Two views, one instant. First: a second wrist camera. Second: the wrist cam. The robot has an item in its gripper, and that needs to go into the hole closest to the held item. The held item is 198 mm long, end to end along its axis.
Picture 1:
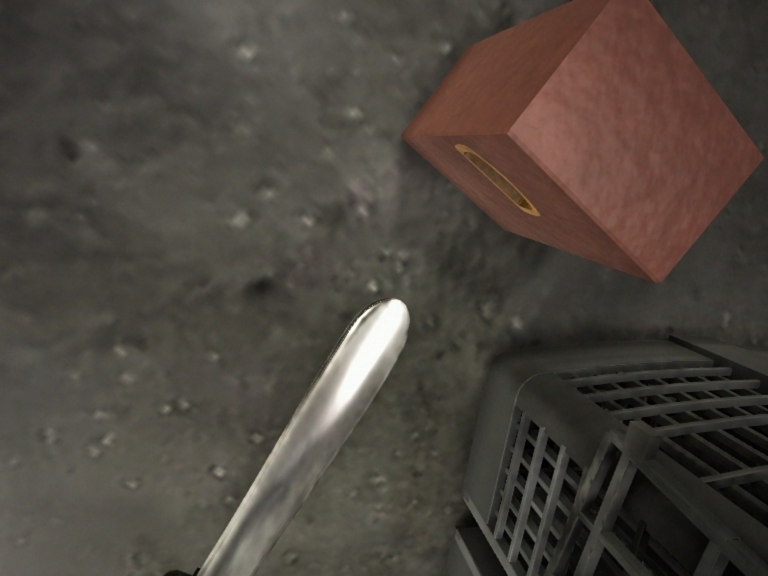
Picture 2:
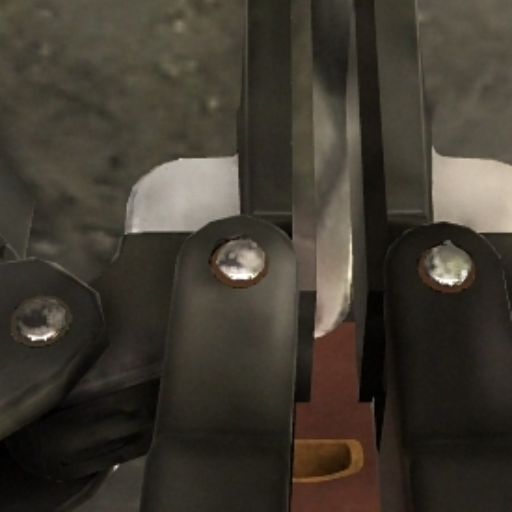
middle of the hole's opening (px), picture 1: [500, 181]
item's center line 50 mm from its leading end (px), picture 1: [254, 529]
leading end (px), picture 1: [400, 301]
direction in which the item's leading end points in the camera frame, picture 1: [0.54, -0.83, 0.13]
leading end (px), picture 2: [310, 333]
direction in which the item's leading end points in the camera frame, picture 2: [-0.06, 0.67, 0.74]
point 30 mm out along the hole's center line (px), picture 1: [402, 306]
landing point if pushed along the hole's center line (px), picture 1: [495, 179]

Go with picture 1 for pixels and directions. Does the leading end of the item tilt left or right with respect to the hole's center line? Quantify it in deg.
left, 5°

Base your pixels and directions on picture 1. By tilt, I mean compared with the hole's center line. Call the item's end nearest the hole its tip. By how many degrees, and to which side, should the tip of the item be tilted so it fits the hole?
5° to the right
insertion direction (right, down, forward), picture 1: [0.61, -0.79, -0.07]
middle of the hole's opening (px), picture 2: [301, 460]
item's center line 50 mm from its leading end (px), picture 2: [322, 137]

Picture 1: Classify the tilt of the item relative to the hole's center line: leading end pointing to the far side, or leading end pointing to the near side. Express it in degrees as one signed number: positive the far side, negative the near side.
11

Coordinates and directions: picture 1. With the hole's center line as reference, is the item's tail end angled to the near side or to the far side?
near side
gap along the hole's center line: 29.7 mm

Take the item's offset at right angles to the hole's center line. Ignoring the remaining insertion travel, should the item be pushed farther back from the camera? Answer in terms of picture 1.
No.
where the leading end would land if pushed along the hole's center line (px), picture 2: [303, 452]

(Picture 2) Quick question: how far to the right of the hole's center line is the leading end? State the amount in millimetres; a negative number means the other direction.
0.3
